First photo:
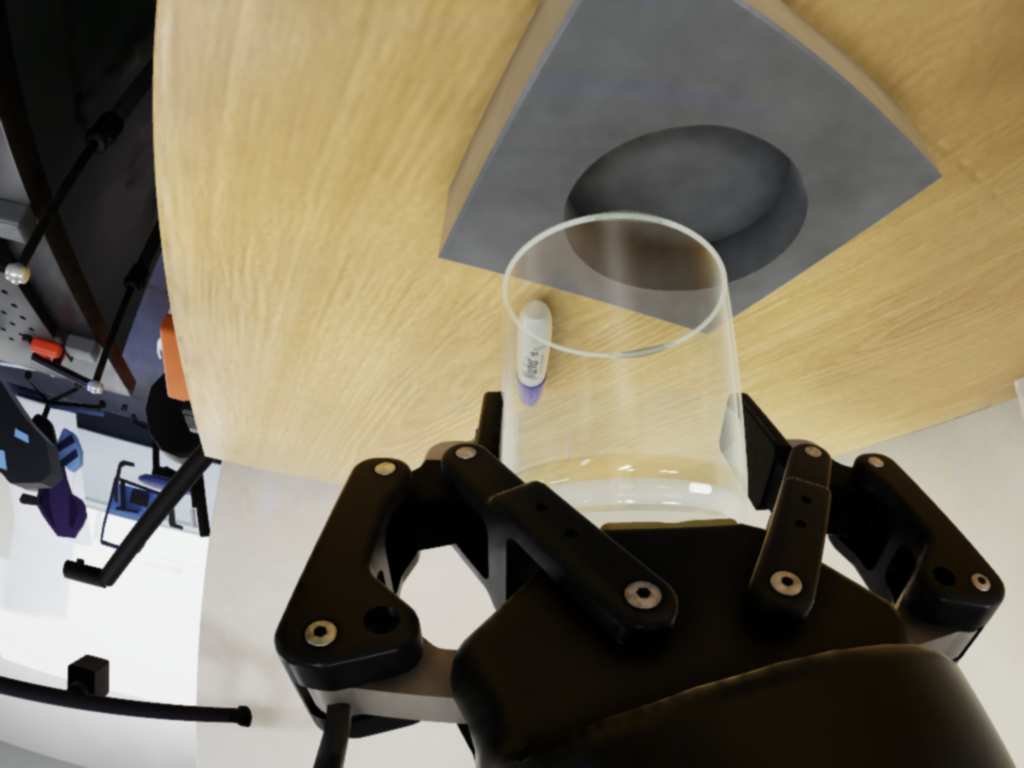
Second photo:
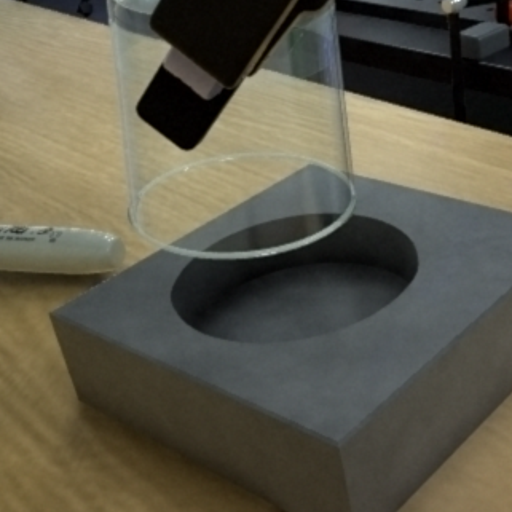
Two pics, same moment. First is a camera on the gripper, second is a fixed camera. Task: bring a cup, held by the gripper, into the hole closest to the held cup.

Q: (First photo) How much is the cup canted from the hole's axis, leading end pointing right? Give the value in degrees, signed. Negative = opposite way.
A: -1
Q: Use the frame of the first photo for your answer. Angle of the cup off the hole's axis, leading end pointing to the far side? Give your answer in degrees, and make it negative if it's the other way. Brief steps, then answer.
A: If it were straight, the cup would be seen about 57° from end-on
It's seen about 51° from end-on
Its back end leans 57 - 51 = 6° to the near side, so its leading end points to the far side
So: 6
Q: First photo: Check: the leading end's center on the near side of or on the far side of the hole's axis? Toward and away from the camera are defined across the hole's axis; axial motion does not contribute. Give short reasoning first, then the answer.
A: The first photo: leading end at [616, 293], hole at [689, 222]
The second photo: leading end at [244, 205], hole at [295, 271]
Let g be the gap along the axis, d the offset away from the first photo's camera, and s the offset to the right in the first photo
s ≈ -29.0 mm
In the first photo it looks 20.6 mm out along the axis: 0.77 g + 0.64 d + 0.07 s = 20.6
In the second photo it looks -13.6 mm across the axis (right is positive): -0.99 d - 0.17 s = -13.6
Solving: g = 13.8 mm, d = 18.7 mm
So: far side
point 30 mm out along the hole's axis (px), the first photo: [702, 296]
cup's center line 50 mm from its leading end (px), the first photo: [622, 419]
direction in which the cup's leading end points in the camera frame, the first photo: [0.06, -0.88, 0.47]
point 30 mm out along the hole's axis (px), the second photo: [280, 194]
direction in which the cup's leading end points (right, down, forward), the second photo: [0.00, 0.88, 0.48]
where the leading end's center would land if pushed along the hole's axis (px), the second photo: [251, 237]
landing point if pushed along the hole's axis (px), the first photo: [614, 262]
